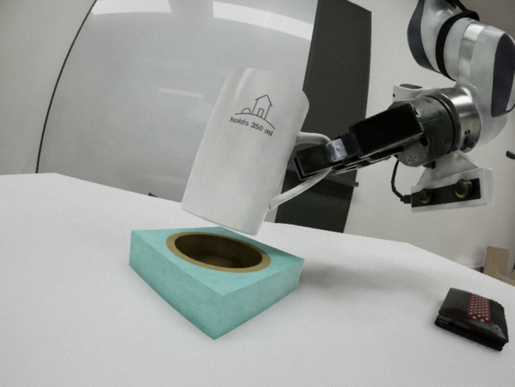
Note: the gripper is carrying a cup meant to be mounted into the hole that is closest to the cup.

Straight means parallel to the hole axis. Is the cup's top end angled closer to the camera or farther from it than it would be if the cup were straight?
It's angled farther from the camera.
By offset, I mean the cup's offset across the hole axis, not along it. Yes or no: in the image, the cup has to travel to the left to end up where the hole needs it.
No
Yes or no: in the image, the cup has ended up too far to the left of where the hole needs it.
Yes
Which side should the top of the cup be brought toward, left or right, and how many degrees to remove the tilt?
Left, 8°
